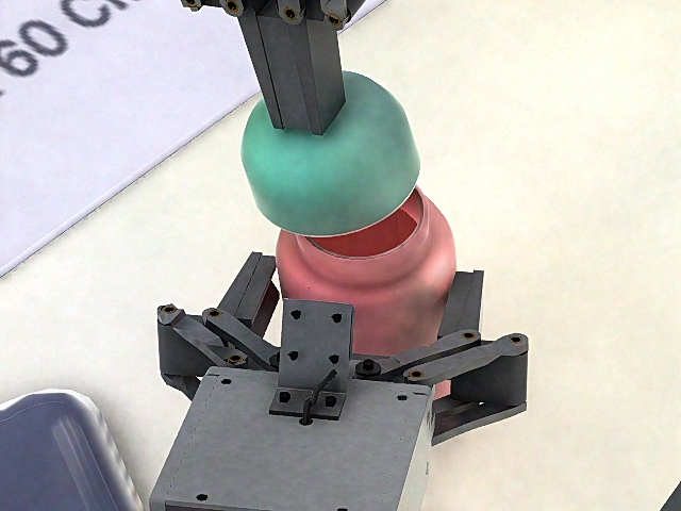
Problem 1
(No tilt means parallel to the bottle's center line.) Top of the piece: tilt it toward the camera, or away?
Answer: Toward
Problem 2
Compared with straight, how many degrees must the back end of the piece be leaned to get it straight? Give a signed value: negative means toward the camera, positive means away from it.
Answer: -4.9°
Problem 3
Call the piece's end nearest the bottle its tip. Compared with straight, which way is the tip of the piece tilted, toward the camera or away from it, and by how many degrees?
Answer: Toward the camera, 4.9°
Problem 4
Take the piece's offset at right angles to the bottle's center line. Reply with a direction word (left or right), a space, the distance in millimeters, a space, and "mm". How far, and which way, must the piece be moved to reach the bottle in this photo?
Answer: right 8.1 mm
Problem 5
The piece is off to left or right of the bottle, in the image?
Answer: Left
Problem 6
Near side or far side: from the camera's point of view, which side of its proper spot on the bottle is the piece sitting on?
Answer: Far side
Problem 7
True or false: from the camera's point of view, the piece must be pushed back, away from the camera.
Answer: False
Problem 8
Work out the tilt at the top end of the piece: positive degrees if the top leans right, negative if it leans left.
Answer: -8.3°
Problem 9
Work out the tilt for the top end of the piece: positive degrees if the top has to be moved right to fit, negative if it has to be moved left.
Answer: +8.3°
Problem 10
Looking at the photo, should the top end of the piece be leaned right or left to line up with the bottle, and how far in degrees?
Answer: Right, 8.3°
